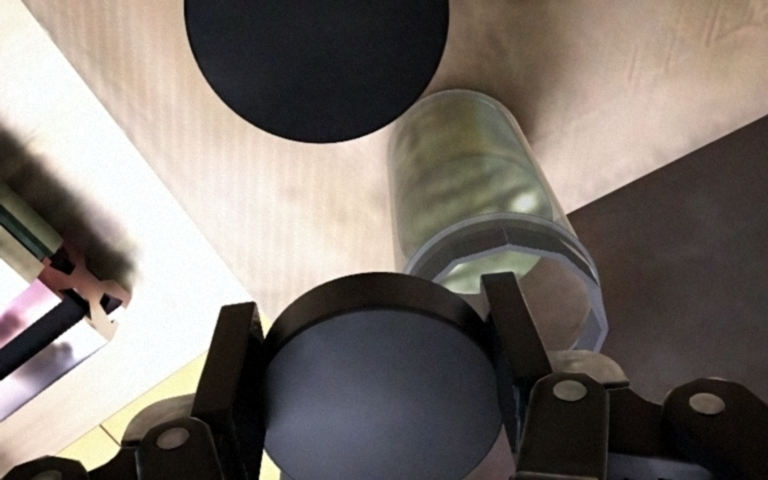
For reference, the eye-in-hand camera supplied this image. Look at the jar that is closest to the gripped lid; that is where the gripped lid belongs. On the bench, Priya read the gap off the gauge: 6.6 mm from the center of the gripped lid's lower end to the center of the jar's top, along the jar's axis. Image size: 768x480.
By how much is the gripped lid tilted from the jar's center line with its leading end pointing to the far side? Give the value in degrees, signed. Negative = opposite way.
0
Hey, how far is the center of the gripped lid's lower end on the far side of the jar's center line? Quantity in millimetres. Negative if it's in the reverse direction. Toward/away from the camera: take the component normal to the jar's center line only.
1
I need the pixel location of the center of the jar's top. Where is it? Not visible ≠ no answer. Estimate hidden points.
[505, 334]
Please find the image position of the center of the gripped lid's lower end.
[378, 374]
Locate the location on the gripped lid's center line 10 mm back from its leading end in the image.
[379, 405]
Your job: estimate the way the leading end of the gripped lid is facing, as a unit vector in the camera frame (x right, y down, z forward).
[-0.04, -0.46, 0.88]
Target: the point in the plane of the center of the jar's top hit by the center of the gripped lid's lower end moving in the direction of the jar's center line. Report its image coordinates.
[377, 356]
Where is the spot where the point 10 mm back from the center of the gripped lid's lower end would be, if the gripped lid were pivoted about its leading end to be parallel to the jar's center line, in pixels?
[379, 405]
